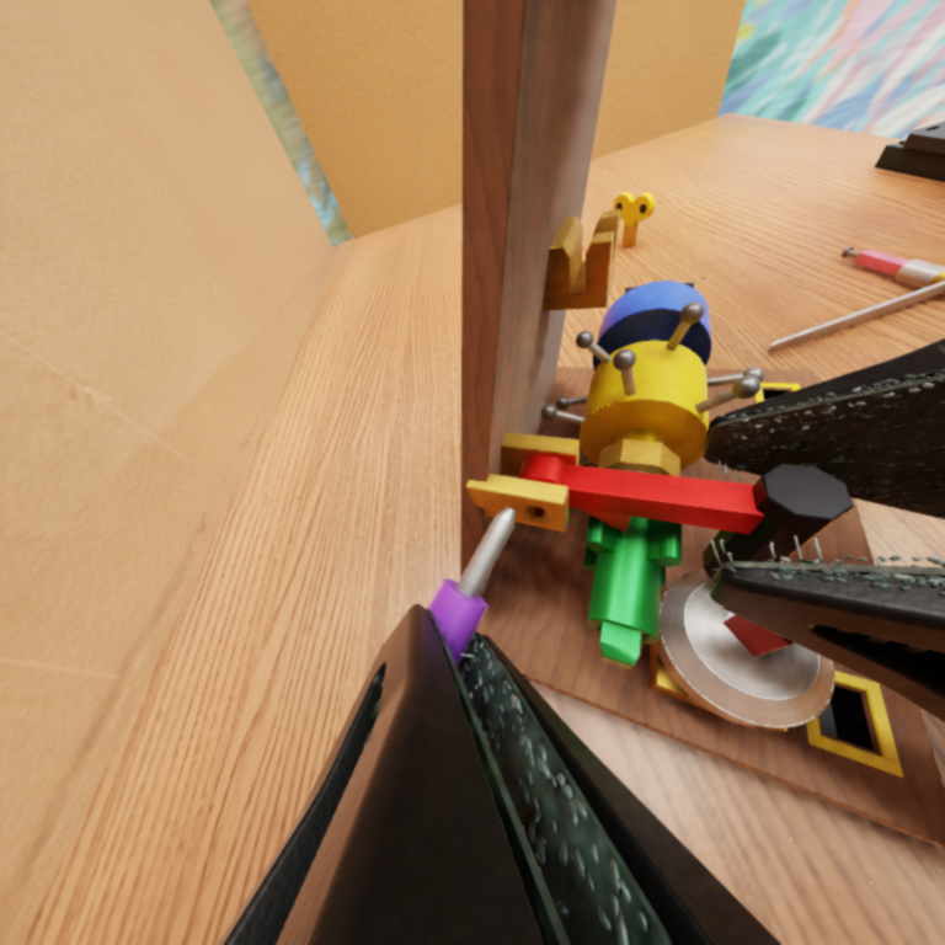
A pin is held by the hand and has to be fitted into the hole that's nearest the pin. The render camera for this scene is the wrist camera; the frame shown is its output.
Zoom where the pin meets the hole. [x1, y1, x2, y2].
[420, 450, 570, 600]
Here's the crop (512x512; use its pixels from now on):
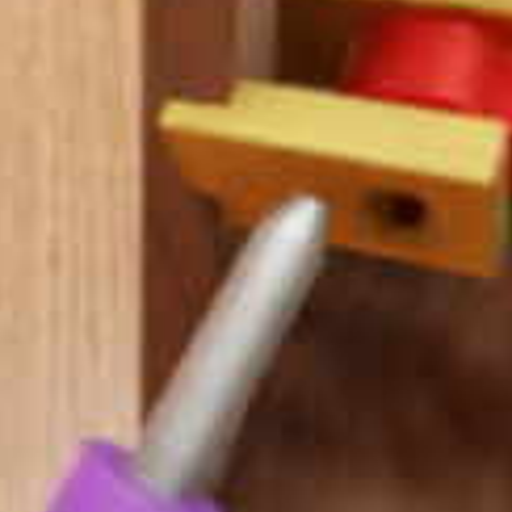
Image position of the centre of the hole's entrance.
(397, 217)
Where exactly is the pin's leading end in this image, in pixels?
(314, 199)
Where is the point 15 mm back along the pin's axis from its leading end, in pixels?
(222, 367)
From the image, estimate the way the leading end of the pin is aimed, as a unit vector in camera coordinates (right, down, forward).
[0.49, -0.86, 0.13]
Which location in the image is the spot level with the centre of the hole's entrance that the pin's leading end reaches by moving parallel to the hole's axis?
(323, 171)
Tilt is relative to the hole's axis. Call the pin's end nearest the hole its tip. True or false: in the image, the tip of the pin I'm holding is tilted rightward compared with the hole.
True
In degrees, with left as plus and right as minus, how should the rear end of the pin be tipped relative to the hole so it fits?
-12°
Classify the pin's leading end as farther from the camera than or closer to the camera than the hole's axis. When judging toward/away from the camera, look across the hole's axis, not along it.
Closer
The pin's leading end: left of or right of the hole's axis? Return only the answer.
Left
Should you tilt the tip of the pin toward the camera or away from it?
away
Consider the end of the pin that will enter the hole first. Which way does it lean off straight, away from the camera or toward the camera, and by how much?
Toward the camera, 21°
